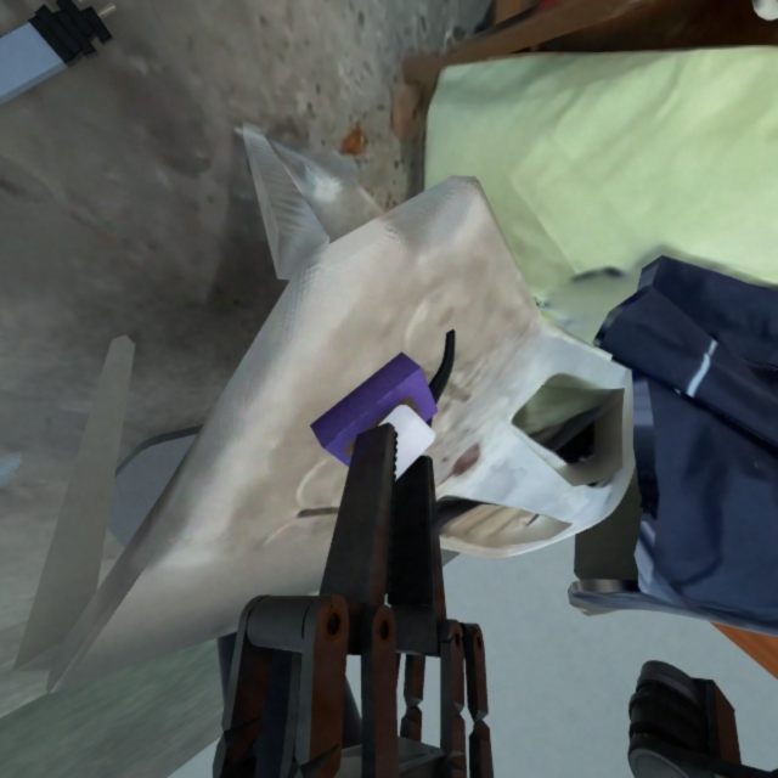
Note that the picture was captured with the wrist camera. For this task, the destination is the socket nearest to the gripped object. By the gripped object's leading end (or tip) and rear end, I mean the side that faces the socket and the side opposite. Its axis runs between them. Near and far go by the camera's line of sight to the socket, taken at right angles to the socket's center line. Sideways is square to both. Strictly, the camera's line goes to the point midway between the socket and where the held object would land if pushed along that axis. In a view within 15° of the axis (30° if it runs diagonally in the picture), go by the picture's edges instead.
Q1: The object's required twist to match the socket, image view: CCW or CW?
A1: CW
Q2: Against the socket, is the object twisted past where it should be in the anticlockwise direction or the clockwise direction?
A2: anticlockwise
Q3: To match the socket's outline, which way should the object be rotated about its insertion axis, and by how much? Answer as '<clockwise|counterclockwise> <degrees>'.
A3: clockwise 8.6
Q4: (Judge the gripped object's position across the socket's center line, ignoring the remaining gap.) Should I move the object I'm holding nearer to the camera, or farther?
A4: I should move it farther.
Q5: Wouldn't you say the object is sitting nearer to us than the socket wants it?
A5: Yes
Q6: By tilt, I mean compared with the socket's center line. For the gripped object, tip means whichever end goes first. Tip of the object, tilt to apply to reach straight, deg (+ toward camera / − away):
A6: 15.8°
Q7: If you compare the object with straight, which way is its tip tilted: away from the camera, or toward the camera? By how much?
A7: Away from the camera, 15.8 degrees
